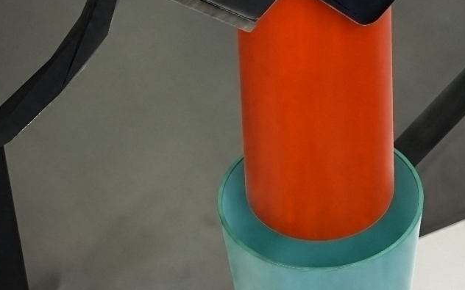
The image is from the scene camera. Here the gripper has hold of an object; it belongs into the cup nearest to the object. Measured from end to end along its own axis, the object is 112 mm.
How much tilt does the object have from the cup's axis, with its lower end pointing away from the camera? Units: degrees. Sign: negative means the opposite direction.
-1
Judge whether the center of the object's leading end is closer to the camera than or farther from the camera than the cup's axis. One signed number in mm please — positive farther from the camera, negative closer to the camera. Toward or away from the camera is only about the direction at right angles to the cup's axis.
0
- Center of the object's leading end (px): (319, 191)
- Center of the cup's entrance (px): (320, 196)
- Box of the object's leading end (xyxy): [246, 142, 393, 243]
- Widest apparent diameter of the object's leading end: 148 px
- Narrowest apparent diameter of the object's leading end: 101 px
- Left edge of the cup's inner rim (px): (221, 200)
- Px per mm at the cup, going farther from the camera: 3.0
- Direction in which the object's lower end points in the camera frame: [0.05, 0.73, 0.68]
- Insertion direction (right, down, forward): [0.06, 0.72, 0.69]
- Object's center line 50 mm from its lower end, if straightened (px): (313, 31)
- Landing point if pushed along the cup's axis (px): (320, 195)
